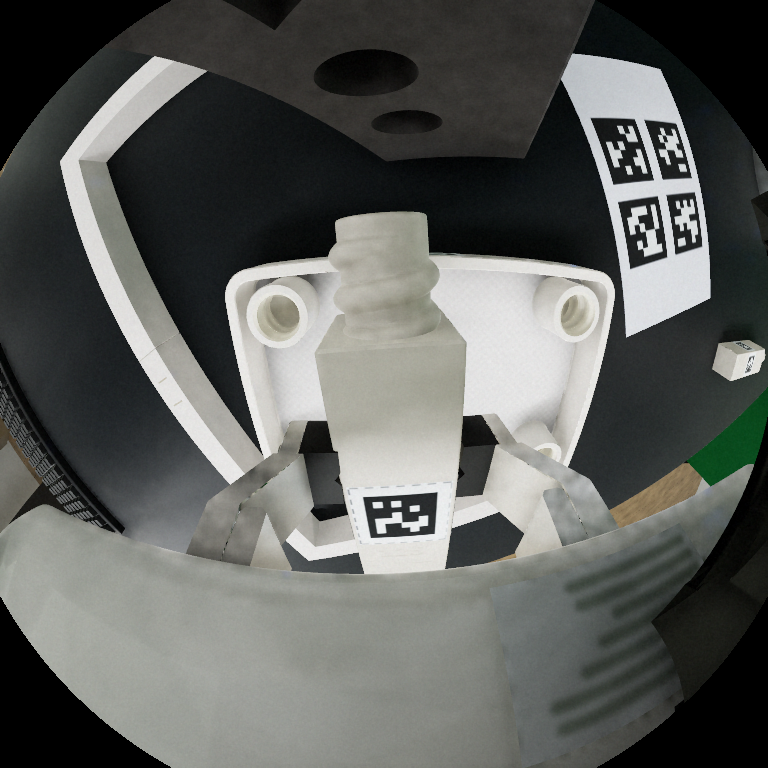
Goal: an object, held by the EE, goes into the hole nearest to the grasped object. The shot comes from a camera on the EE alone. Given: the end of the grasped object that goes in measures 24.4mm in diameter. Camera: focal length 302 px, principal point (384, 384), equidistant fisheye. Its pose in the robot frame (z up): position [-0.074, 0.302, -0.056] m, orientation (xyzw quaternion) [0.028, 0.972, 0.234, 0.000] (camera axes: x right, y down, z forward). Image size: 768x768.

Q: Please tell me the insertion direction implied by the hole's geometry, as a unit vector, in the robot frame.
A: [0.00, -1.00, 0.00]
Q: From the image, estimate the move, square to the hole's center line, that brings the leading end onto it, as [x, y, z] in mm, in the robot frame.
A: [1.3, 0.0, -5.1]
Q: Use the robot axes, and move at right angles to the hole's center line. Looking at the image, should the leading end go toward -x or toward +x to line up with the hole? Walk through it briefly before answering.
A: Move to the right ≈ -1.3 mm, along [-1.00, 0.00, 0.00]
Move away from the viewer ≈ 5.1 mm, along [0.00, 0.00, -1.00]
x: -1.3 × -1.0 + 5.1 × 0.0 = 1.3 mm
Answer: +x
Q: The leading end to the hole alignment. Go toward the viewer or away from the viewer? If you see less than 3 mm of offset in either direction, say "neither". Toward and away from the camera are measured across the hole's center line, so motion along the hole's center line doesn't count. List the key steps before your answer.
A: Leading end at (380, 216), hole at (366, 75)
Gap along the axis ≈ 39.7 mm
Pushed straight in, it lands at (371, 65)
Its miss has a component of 9.8 px toward the viewer
Scale that way ≈ 1.92 px/mm
Offset = 9.8 / 1.92 = 5.1 mm
Answer: away
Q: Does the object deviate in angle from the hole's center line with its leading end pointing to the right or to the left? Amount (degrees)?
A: left, 1°
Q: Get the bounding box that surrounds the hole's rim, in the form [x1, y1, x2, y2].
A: [313, 49, 418, 96]
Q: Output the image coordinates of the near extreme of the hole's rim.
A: (364, 49)
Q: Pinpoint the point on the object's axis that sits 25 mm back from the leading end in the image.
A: (388, 323)
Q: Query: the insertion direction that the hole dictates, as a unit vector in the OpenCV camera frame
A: [-0.05, -0.89, -0.45]
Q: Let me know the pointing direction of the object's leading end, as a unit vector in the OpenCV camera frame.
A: [-0.07, -0.89, -0.45]
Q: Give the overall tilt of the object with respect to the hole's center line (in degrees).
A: 1°
